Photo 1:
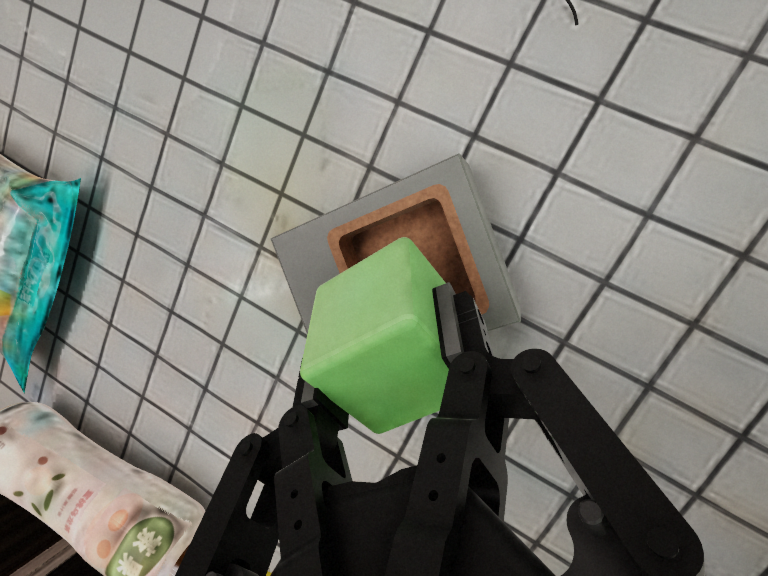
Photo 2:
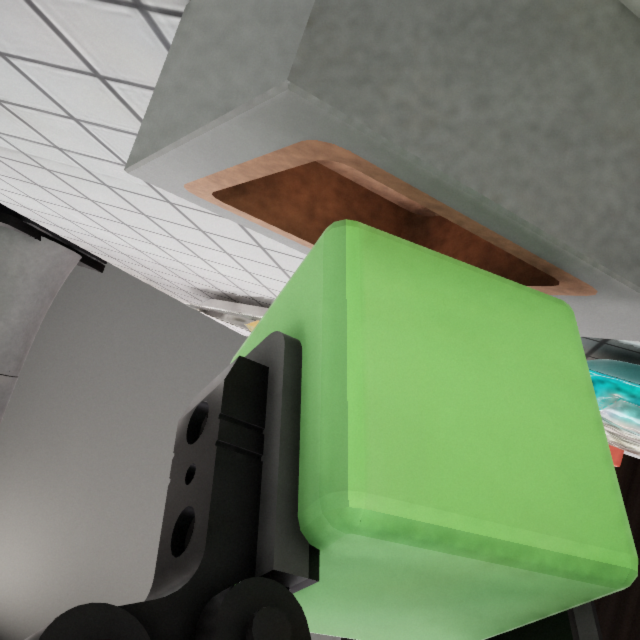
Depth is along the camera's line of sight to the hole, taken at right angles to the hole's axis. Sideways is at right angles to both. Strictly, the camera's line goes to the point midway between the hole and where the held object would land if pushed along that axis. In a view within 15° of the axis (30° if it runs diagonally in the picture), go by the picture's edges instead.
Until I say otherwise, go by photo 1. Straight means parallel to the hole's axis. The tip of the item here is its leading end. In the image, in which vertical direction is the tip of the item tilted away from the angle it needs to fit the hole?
Up
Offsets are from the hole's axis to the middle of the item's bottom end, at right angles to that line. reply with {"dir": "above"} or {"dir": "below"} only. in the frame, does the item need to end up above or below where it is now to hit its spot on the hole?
{"dir": "above"}
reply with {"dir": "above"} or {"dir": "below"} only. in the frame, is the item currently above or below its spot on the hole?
{"dir": "below"}
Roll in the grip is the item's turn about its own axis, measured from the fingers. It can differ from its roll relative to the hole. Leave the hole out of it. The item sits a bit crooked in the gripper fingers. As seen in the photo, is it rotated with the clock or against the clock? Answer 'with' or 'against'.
against
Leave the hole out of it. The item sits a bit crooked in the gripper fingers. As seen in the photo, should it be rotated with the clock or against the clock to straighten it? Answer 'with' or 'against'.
with
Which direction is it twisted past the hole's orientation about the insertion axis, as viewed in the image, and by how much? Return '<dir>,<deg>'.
counterclockwise,9.4
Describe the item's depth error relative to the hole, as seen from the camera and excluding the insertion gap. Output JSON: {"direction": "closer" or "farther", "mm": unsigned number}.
{"direction": "farther", "mm": 6}
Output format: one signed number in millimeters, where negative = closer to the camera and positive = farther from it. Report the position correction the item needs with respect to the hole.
-6
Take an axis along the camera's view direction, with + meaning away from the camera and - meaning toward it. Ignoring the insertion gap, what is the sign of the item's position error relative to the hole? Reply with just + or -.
+
